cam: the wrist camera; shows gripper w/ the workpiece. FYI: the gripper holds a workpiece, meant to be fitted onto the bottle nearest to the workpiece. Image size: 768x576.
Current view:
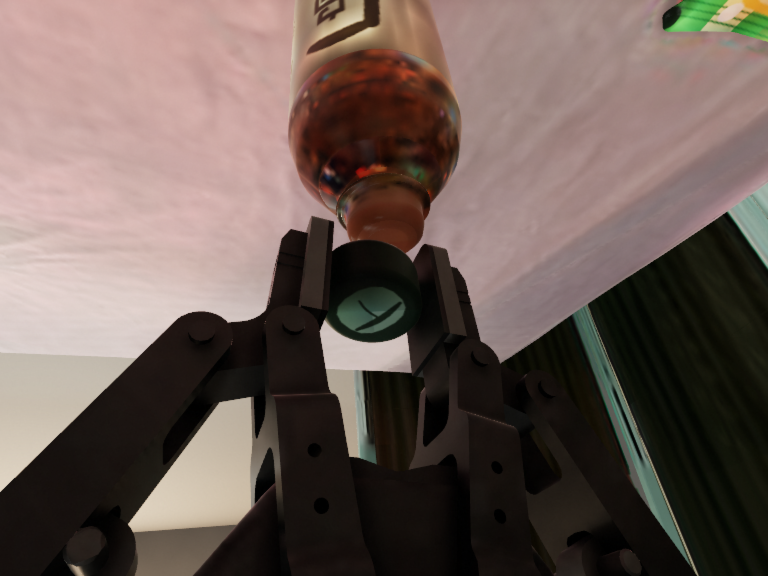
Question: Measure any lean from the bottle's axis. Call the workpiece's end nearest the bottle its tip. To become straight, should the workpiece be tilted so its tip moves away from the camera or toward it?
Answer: It should be tilted so its tip moves toward the camera.
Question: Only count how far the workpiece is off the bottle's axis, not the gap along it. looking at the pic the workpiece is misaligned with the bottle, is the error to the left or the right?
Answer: to the left
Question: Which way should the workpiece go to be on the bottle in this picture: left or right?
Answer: right
